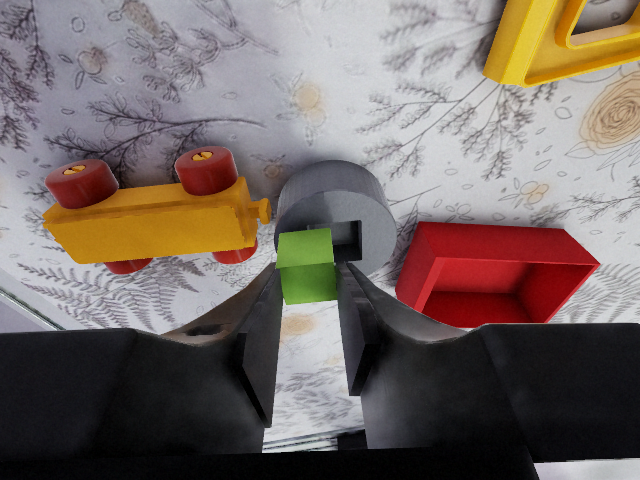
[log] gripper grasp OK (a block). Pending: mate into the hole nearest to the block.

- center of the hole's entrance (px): [335, 243]
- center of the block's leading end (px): [308, 249]
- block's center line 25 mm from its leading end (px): [308, 285]
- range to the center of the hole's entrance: 16.2 cm
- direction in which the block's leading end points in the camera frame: [-0.04, -0.62, 0.78]
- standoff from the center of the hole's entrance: 4.4 mm
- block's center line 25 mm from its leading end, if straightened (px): [308, 286]
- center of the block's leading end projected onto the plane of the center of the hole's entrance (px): [307, 243]
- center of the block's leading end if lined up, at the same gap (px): [336, 249]
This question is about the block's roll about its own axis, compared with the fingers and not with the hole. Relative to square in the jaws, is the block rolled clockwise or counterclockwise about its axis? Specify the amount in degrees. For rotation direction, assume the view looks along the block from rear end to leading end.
counterclockwise, 7.0 degrees
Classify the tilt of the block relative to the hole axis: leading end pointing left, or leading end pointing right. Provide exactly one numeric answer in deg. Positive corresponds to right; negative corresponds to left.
-0.2
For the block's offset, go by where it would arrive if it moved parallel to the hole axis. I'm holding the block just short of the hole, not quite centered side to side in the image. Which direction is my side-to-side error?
Leftward.
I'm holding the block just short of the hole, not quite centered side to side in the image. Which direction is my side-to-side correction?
Rightward.
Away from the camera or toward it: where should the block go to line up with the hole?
Away from it
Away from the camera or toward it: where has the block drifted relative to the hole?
Toward it
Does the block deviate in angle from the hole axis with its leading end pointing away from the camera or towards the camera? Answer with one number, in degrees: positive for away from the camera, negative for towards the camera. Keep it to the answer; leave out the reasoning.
1.0
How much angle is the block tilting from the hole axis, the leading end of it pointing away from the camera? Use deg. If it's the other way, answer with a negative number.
1.0
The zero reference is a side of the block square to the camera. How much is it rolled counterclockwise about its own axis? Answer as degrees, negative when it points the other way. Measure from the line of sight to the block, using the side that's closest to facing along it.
7.4
